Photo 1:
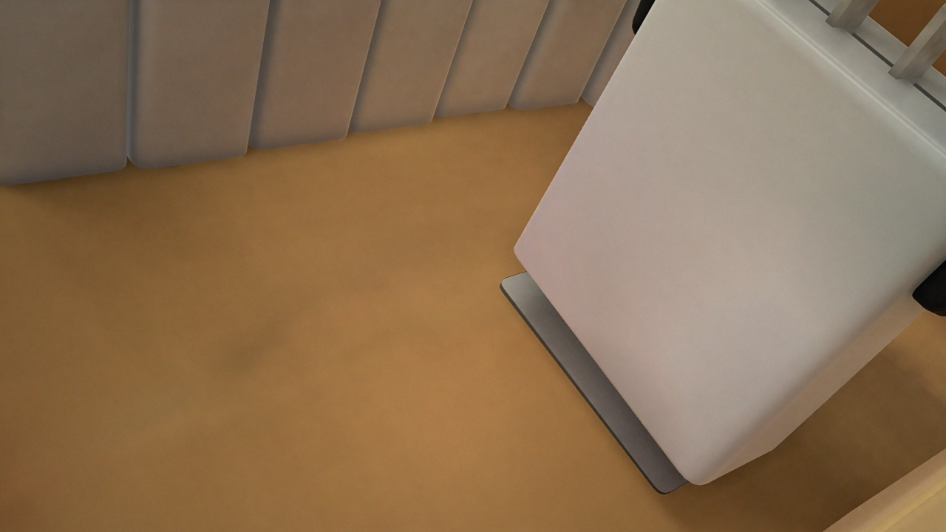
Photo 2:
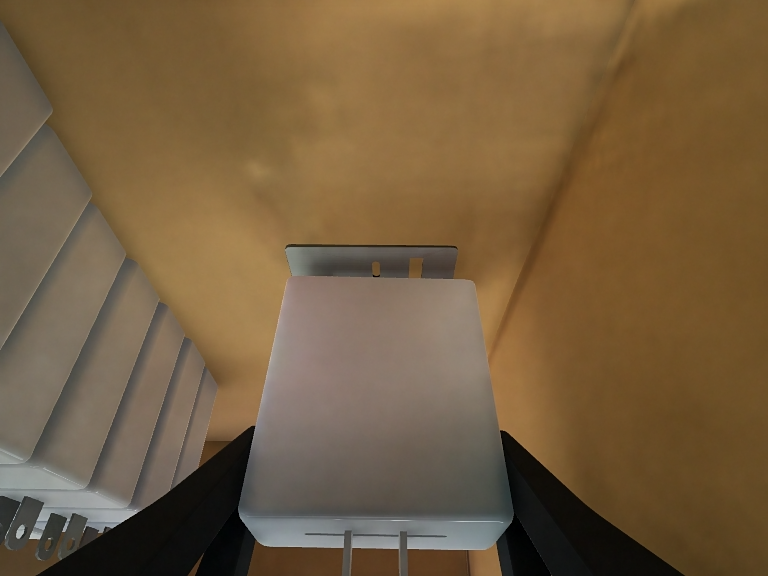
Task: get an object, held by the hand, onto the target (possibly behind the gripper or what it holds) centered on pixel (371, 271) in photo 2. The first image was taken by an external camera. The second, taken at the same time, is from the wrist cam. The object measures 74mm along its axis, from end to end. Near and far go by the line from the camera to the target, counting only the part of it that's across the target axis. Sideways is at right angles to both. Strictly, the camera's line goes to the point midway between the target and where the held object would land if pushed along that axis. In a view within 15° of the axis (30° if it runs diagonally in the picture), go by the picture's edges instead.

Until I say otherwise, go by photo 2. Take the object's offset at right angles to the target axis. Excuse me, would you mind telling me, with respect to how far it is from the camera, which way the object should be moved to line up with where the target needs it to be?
Nearer the camera
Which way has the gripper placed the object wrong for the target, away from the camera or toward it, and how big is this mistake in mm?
Away from the camera, 2.7 mm.
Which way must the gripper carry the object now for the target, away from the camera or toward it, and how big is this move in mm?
Toward the camera, 2.7 mm.
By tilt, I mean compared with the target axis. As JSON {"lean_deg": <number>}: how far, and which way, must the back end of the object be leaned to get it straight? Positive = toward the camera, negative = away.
{"lean_deg": -5}
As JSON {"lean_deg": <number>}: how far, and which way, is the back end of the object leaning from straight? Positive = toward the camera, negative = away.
{"lean_deg": 5}
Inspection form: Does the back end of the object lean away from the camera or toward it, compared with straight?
The back end leans 5° toward the camera.
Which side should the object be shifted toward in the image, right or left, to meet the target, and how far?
Left, 2.9 mm
